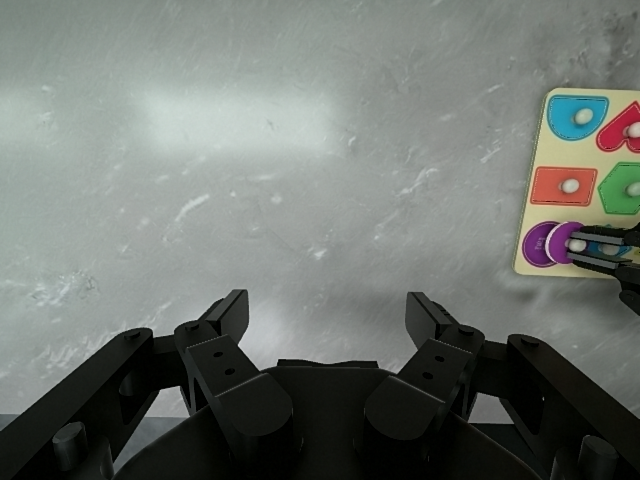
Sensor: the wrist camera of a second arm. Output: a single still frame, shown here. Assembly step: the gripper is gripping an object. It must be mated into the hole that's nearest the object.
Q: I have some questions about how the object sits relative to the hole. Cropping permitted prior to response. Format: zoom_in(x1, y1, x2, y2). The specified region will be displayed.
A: zoom_in(500, 190, 610, 300)
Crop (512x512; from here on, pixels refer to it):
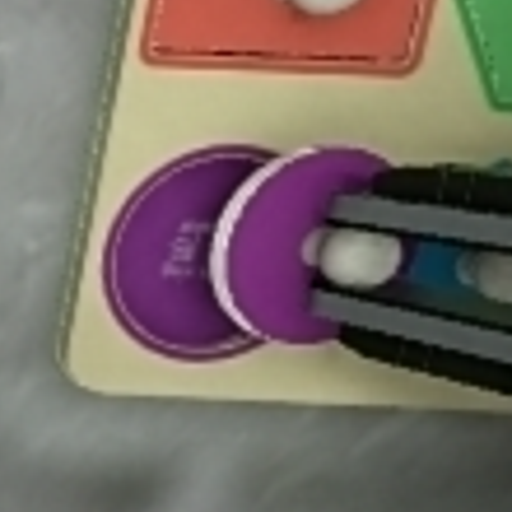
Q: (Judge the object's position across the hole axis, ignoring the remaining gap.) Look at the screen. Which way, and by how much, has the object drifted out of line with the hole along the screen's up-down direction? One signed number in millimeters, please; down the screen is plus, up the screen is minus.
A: -6.7 mm
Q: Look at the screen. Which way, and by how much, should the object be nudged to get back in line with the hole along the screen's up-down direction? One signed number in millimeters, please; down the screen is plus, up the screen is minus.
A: +6.7 mm
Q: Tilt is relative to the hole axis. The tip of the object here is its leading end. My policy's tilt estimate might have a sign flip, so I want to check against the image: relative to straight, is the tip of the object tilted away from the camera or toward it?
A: The tip is tilted toward the camera.
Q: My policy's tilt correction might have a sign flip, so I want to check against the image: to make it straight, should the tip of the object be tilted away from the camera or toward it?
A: The tip should be tilted away from the camera.
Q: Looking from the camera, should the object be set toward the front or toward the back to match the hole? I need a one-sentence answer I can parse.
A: It should be set toward the front.
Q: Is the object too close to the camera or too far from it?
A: Too far
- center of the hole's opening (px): [215, 255]
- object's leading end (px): [307, 244]
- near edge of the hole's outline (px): [121, 232]
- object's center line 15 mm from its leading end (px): [380, 260]
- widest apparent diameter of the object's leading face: 214 px
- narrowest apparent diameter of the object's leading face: 174 px
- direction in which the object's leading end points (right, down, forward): [-0.05, -0.20, 0.98]
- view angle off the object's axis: 47°
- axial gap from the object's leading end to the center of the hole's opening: 10.1 mm
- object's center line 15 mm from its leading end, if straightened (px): [375, 259]
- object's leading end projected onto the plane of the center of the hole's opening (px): [266, 235]
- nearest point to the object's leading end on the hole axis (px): [255, 265]
